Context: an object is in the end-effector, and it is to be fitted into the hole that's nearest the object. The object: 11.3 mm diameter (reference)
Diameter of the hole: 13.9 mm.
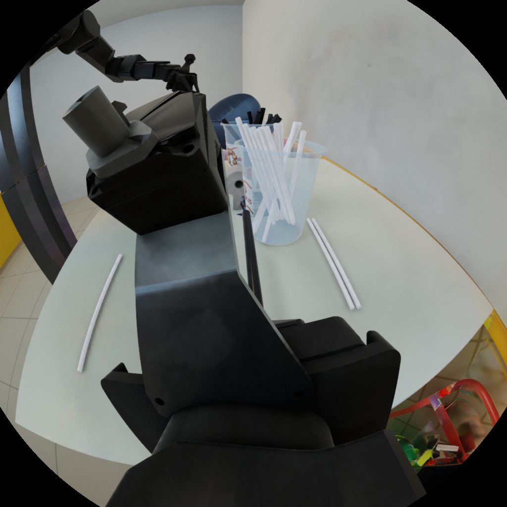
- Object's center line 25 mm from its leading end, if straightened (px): (247, 222)
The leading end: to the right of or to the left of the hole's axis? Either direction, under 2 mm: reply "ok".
Right
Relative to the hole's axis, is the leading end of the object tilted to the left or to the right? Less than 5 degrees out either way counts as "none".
none
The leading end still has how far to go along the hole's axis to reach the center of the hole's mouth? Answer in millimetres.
Hard to tell from this far: about 92 to 132 mm. A closer look would settle it.
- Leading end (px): (246, 213)
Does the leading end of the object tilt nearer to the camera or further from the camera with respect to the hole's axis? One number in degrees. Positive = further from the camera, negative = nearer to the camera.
0
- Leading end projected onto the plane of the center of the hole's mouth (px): (242, 184)
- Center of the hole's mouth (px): (238, 184)
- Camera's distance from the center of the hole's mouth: 39.0 cm
